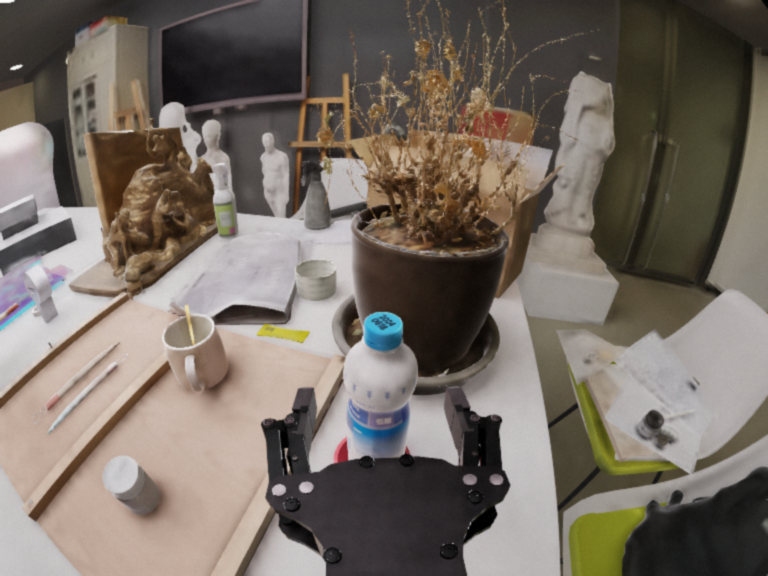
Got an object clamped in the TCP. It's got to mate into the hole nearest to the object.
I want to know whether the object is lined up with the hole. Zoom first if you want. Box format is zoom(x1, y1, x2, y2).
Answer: zoom(0, 280, 100, 380)
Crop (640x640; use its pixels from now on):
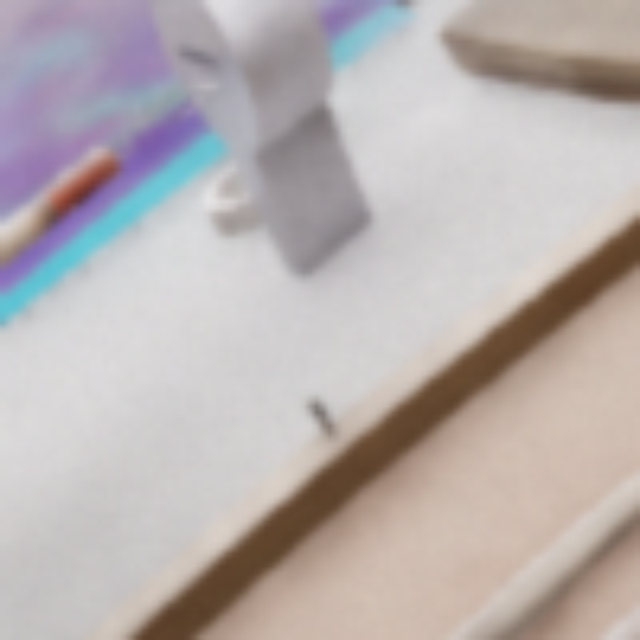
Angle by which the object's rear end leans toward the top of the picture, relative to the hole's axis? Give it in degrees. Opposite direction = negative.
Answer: -1
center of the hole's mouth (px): [199, 58]
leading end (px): [203, 85]
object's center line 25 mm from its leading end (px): [156, 123]
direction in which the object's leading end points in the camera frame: [0.14, -0.51, 0.85]
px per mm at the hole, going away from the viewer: 0.7
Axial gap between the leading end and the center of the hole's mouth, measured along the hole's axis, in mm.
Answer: Can't tell exactly from this far: roughly 0 to 46 mm. A closer look would settle it.
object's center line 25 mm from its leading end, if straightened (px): [155, 122]
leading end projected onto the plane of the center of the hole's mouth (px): [208, 82]
